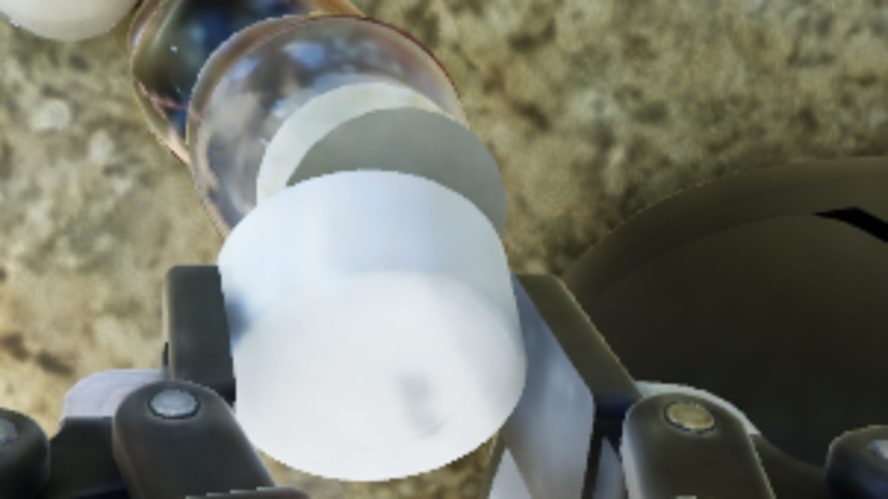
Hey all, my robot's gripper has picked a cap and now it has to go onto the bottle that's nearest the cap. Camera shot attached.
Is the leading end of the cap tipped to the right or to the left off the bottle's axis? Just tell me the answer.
right

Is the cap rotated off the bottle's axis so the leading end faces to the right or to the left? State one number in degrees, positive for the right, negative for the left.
8

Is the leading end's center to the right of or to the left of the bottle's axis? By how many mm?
left, 7.9 mm

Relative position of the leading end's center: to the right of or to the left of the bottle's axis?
left

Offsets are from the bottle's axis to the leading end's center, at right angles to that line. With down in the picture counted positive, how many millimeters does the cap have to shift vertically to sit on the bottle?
-5.2 mm

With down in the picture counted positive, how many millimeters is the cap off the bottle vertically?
5.2 mm

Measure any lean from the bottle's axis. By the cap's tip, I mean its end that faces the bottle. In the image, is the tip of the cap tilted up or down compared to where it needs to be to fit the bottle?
up

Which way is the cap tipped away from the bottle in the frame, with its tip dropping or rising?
rising
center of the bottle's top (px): [392, 222]
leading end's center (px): [358, 284]
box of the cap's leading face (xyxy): [213, 168, 505, 386]
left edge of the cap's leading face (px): [213, 277]
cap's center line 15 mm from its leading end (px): [369, 362]
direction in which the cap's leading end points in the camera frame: [0.02, -0.57, 0.82]
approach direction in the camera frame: [-0.12, -0.25, 0.96]
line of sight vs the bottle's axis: 26°
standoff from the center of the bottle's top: 10.7 mm
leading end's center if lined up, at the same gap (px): [414, 247]
